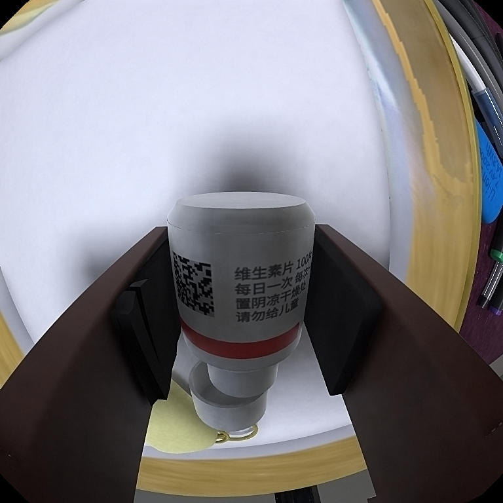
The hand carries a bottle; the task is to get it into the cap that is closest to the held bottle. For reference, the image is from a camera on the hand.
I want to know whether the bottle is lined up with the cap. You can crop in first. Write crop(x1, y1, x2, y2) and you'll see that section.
crop(100, 130, 410, 440)
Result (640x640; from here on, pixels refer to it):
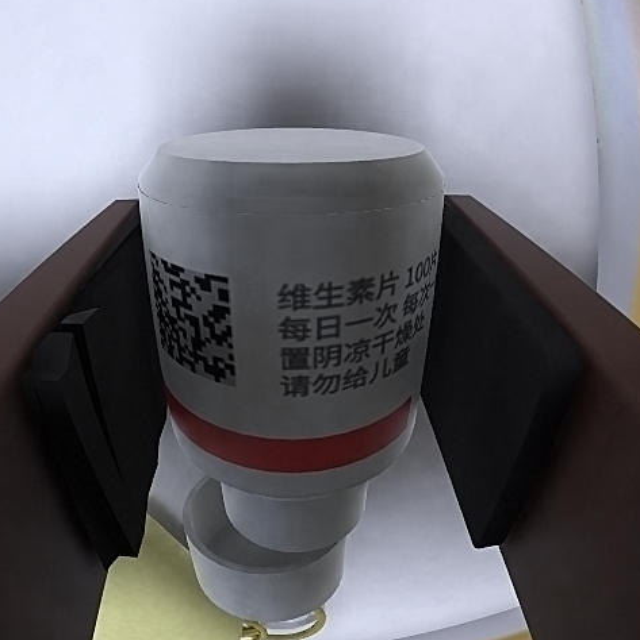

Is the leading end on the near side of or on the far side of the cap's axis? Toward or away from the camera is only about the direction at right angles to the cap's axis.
Near side

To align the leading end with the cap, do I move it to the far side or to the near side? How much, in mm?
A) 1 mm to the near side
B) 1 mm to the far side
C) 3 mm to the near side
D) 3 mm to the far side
B

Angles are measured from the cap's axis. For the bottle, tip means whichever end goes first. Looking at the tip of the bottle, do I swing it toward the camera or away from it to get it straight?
Toward

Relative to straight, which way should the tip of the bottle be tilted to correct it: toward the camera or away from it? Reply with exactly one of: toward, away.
toward

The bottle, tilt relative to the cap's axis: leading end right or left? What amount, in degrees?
0 degrees

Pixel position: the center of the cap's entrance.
[264, 509]

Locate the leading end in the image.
[294, 495]

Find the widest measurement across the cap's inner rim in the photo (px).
151 px

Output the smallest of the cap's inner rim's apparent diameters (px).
106 px

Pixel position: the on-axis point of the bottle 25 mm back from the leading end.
[292, 385]

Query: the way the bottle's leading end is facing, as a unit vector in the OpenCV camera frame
[-0.01, 0.94, 0.35]

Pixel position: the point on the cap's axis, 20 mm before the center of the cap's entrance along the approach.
[258, 426]

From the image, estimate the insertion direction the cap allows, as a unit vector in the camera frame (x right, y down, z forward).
[-0.01, 0.96, 0.28]

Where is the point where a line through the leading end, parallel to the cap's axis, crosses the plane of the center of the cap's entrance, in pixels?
[295, 512]
